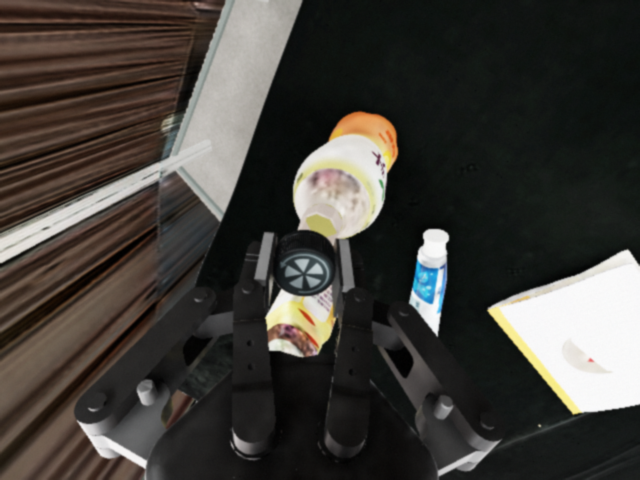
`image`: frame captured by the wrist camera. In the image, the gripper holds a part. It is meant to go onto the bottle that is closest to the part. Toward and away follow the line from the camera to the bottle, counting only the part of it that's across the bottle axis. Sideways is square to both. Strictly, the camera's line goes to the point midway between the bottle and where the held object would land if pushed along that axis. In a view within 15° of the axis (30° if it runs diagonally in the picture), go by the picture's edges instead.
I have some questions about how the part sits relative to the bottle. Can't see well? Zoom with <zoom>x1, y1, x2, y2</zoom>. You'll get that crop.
<zoom>240, 180, 370, 310</zoom>
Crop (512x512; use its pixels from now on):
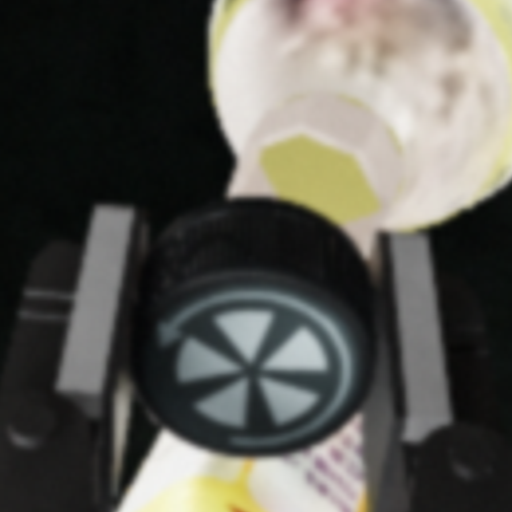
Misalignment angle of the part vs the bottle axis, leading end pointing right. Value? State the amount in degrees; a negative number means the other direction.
-15
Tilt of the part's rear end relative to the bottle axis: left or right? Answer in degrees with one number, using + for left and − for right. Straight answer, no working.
-15
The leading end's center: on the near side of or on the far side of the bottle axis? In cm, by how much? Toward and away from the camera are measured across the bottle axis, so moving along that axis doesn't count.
Near side, 0.14 cm
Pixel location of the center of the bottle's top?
(307, 202)
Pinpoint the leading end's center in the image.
(255, 295)
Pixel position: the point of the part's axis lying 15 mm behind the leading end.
(252, 364)
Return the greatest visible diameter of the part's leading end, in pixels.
235 px
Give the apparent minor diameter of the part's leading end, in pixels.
190 px
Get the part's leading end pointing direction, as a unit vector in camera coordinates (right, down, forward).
[-0.01, -0.55, 0.84]
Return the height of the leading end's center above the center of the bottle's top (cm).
2.85 cm
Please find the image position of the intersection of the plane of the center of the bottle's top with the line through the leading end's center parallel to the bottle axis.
(310, 195)
